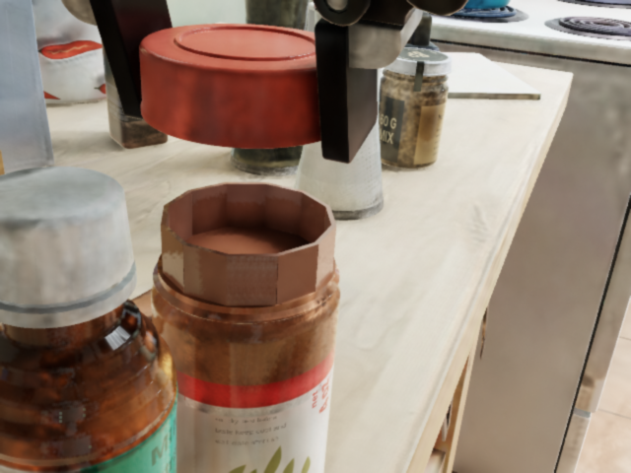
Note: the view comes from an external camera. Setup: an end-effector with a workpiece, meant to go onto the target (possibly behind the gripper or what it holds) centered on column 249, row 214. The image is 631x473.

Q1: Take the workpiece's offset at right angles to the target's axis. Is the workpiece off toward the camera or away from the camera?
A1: away from the camera
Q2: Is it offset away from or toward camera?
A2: Away
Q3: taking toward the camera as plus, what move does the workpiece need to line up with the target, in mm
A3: +5.4 mm
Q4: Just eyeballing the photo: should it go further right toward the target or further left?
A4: It should go further right.
